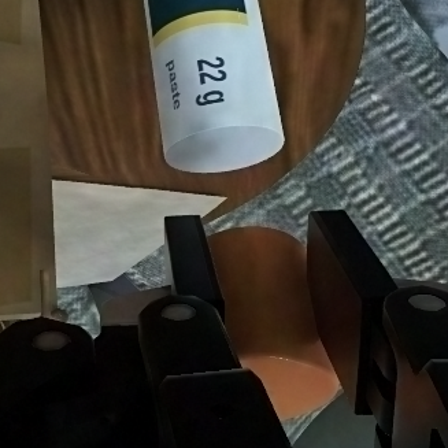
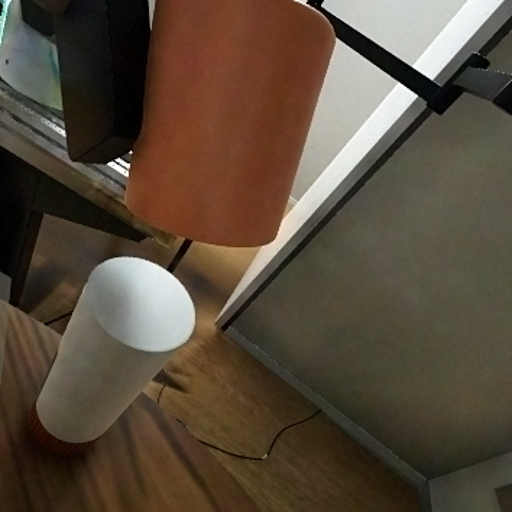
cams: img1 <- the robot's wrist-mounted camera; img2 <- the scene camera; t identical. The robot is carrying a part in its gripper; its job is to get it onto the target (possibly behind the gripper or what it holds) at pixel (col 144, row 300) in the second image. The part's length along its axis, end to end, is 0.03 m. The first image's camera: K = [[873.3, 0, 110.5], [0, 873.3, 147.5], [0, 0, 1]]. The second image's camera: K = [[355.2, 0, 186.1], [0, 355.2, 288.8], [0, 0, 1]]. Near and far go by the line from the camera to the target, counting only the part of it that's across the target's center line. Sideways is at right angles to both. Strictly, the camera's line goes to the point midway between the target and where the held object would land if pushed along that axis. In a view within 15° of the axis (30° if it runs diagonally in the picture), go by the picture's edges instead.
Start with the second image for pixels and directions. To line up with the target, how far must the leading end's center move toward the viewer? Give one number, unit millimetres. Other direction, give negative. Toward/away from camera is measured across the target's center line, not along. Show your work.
The second image: leading end at (201, 215), target at (144, 300)
The first image: leading end at (242, 267), target at (224, 150)
Let g be the gap along the axis, d the offset away from the second image's camera, and s the offset to the right in the second image
s ≈ 0.3 mm
In the second image it looks 18.3 mm out along the axis: 0.69 g + 0.72 d = 18.3
In the first image it looks 25.0 mm out along the axis: 0.93 g - 0.19 d + 0.31 s = 25.0
Solving: g = 26.7 mm, d = -0.2 mm
So: -0.2
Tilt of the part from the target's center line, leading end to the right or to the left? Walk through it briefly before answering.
Leading end at (201, 215)
20 mm back along its center line: (232, 91)
If it were straight, that would be at (268, 112)
The difference has a component of 43.5 px to the left
At about 6.79 px/mm, that's 43.5 / 6.79 = 6.4 mm
Its tail end leans asin(6.4 / 20) = 19° that way, so its leading end points to the right
So: Right
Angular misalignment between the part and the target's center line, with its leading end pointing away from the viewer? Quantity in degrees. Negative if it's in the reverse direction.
-13
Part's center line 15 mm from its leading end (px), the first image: (252, 327)
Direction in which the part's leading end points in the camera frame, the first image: [-0.03, -0.71, 0.71]
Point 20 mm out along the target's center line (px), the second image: (183, 239)
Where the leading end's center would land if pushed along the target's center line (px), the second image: (145, 301)
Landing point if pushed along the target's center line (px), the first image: (224, 151)
